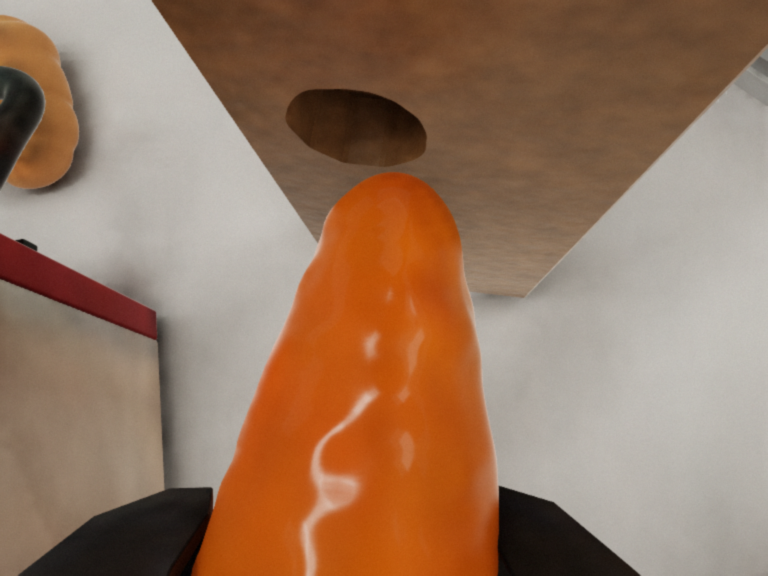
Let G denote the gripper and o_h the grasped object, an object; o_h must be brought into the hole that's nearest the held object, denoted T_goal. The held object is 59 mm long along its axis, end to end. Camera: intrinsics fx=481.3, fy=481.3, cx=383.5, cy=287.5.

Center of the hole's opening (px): x=357, y=132
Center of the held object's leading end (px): x=400, y=177
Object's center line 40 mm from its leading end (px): x=355, y=541
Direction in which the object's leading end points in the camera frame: [0.12, -0.97, 0.19]
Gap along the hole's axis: 0.0081 m
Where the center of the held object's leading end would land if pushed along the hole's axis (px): x=408, y=116
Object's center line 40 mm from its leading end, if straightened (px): x=348, y=542
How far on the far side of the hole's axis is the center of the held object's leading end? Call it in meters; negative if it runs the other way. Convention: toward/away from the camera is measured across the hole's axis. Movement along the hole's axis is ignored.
-0.0058
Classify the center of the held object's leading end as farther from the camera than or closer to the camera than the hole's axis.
Closer
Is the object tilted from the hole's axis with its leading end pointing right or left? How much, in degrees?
Left, 1°
